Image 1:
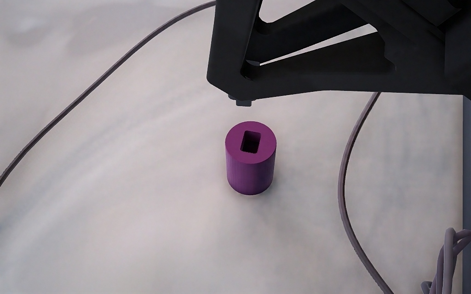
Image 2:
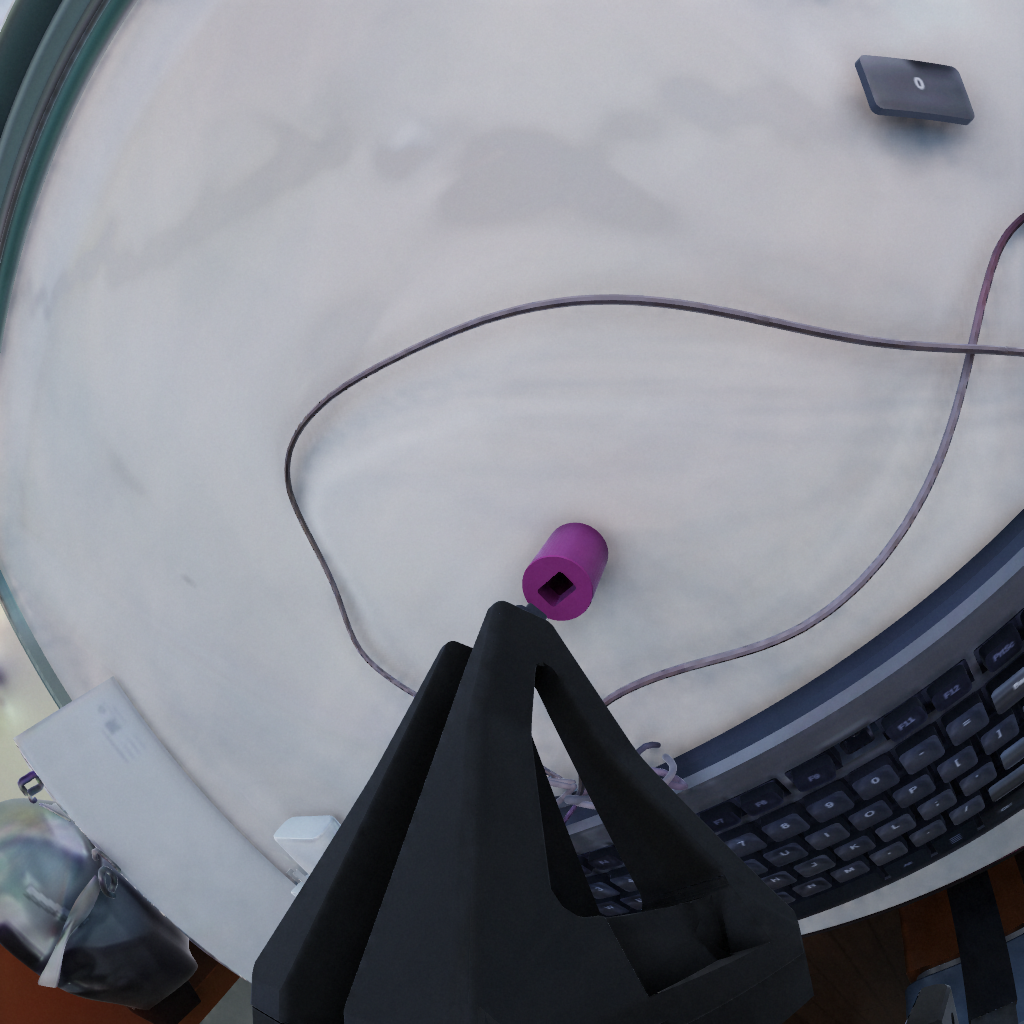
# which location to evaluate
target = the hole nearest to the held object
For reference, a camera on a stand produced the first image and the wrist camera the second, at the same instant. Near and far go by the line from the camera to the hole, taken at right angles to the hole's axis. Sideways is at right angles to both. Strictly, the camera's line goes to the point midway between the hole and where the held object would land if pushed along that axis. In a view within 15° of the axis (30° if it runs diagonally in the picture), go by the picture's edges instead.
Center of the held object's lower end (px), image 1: (244, 96)
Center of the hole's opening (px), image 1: (250, 141)
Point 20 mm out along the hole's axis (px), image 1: (251, 111)
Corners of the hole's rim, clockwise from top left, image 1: (245, 130), (261, 133), (256, 153), (239, 150)
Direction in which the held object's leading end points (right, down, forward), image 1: [0.02, 0.55, 0.84]
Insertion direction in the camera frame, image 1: [0.01, 0.53, 0.85]
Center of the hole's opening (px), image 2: (556, 589)
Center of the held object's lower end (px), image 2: (528, 620)
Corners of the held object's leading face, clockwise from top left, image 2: (529, 601), (548, 616), (527, 639), (509, 624)
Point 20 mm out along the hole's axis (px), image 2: (535, 627)
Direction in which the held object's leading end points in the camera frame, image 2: [0.33, -0.30, 0.89]
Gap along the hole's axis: 0.0240 m
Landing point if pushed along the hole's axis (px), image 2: (555, 575)
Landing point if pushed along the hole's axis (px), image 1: (244, 134)

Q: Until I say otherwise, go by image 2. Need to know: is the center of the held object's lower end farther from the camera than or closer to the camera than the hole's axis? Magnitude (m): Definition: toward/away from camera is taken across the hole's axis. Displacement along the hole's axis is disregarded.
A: Closer, 0.0036 m

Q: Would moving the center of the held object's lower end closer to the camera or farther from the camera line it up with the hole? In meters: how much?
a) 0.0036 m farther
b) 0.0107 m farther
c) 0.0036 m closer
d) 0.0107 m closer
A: a

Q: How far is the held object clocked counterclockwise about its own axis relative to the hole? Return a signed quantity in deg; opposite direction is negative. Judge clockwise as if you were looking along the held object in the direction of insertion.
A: +7

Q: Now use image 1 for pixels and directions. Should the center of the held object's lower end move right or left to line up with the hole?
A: Right

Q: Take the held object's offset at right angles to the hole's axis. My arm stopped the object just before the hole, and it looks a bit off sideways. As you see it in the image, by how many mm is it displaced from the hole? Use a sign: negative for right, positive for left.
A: +2.5 mm
